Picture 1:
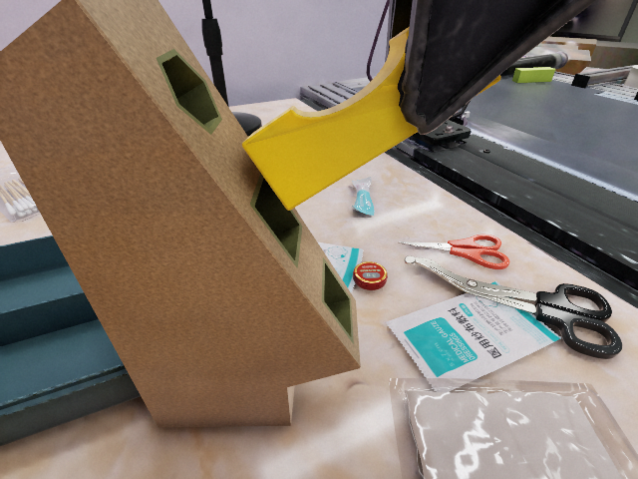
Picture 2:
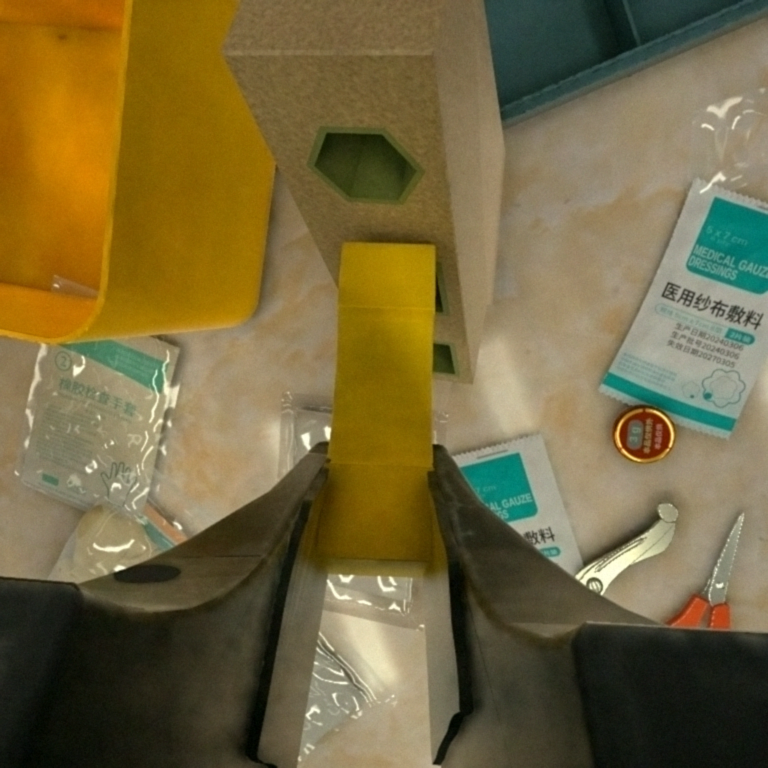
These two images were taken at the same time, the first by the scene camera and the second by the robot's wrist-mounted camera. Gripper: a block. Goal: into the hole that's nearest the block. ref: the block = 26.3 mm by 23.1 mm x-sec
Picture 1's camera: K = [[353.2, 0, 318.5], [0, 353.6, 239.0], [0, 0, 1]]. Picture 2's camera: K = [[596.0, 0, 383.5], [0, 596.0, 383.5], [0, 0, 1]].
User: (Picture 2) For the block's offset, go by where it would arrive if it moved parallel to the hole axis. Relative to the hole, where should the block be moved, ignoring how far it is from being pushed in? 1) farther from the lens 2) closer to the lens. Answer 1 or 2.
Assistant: 1
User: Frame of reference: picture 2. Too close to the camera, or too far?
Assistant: Too close.
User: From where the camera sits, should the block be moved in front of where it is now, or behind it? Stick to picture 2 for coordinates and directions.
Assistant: behind
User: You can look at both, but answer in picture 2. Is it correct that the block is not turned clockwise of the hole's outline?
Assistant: No
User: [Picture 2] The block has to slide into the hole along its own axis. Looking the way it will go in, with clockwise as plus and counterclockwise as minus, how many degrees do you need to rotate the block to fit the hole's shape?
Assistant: -10°
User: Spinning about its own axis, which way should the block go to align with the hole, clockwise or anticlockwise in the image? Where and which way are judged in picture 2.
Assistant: It should go anticlockwise.
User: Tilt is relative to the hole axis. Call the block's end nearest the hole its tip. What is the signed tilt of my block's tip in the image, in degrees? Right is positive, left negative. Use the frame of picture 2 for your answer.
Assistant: -9°
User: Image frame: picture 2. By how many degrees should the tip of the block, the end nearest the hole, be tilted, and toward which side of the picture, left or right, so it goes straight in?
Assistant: 9° to the right
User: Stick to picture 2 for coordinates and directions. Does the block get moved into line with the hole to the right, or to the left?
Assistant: right
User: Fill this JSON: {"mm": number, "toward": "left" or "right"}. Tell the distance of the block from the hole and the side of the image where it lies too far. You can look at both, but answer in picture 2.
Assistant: {"mm": 4.2, "toward": "left"}
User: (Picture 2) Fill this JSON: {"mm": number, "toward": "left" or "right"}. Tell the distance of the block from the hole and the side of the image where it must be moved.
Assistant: {"mm": 4.2, "toward": "right"}
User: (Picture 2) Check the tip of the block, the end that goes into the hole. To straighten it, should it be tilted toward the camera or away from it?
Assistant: Toward the camera
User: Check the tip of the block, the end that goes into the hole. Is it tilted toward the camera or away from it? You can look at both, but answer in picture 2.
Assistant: Away from it
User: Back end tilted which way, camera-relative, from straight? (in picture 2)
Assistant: Toward the camera.
